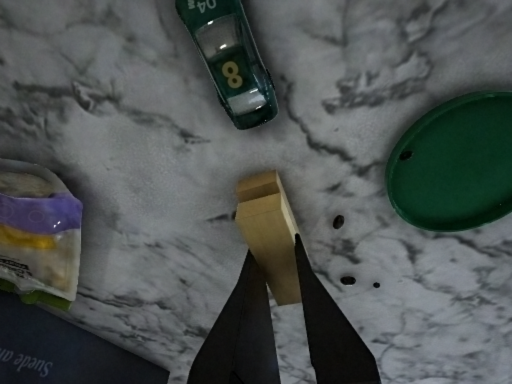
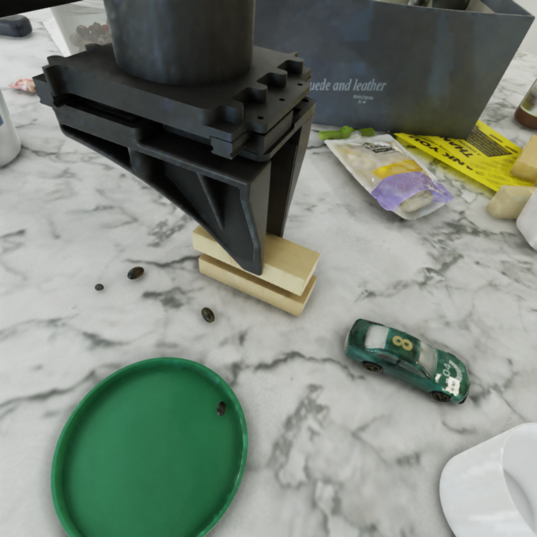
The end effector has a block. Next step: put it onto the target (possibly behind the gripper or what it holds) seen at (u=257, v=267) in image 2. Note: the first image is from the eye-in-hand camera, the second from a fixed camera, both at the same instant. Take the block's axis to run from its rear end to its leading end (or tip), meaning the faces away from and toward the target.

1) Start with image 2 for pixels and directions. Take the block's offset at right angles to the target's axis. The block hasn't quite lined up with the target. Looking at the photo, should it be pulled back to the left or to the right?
It should be pulled back to the right.
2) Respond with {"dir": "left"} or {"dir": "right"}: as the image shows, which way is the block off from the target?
{"dir": "left"}
